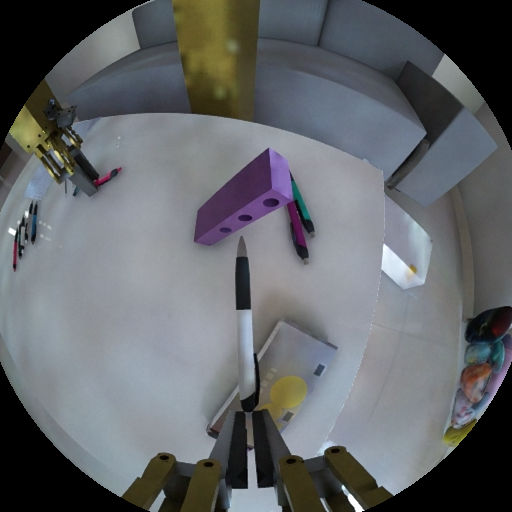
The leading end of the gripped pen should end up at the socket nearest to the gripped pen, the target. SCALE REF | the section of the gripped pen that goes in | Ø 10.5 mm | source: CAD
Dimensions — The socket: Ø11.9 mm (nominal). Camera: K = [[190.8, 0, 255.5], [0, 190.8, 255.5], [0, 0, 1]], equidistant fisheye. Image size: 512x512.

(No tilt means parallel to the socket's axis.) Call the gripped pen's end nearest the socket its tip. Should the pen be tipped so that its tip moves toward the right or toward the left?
Its tip should move toward the right.
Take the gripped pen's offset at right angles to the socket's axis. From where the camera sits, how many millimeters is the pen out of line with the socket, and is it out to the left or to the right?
2.5 mm, to the left
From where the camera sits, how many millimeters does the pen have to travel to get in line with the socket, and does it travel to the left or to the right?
2.5 mm, to the right
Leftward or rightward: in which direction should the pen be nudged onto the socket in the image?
Rightward
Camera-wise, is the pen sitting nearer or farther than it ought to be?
nearer
